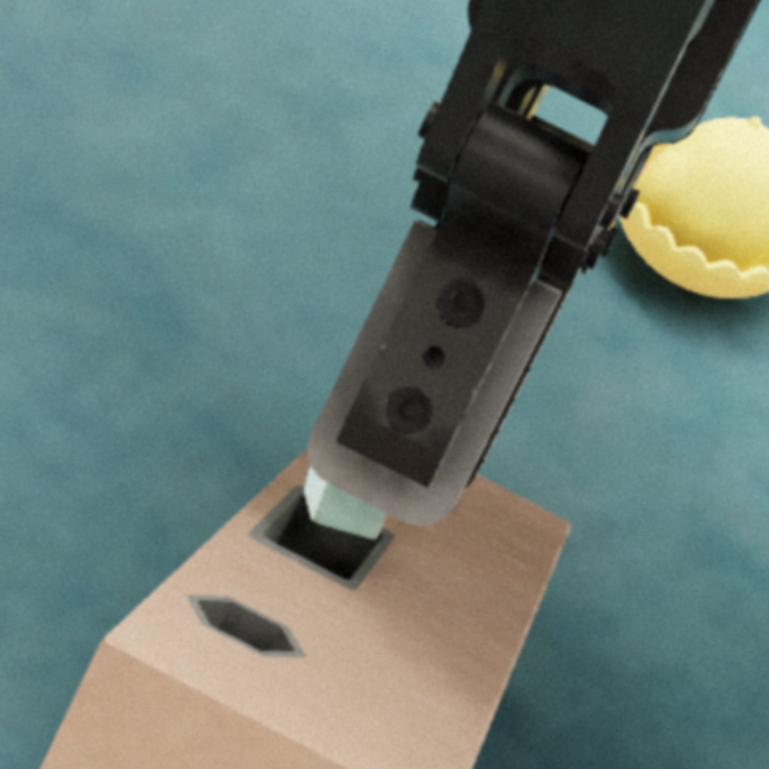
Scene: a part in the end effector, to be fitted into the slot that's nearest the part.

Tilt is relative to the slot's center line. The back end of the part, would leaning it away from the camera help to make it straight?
No
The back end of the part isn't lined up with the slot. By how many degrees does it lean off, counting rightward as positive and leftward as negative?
-9°
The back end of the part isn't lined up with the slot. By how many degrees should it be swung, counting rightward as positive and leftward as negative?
+9°
